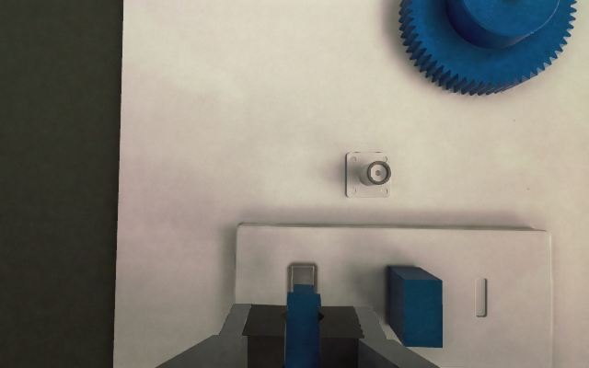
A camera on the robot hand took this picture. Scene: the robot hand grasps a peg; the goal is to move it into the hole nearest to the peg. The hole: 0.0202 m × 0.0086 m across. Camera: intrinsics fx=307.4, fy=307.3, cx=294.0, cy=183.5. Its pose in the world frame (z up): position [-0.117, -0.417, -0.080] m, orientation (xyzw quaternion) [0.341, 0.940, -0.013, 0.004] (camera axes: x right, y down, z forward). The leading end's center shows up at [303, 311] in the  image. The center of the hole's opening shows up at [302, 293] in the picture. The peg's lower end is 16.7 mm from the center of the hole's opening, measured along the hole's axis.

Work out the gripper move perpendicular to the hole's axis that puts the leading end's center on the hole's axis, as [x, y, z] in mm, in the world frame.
[0.1, -0.1, 0.0]
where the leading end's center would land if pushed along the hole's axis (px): [303, 293]
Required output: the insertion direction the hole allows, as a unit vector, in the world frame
[0.00, 0.00, -1.00]
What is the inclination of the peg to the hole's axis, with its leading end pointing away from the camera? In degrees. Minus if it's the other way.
-7
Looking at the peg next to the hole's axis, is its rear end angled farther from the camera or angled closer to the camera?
farther
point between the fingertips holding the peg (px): [302, 326]
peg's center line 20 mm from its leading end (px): [303, 352]
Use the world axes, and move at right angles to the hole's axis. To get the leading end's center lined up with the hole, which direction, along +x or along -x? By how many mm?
+x, 0.1 mm
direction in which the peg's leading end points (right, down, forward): [0.03, -0.10, 0.99]
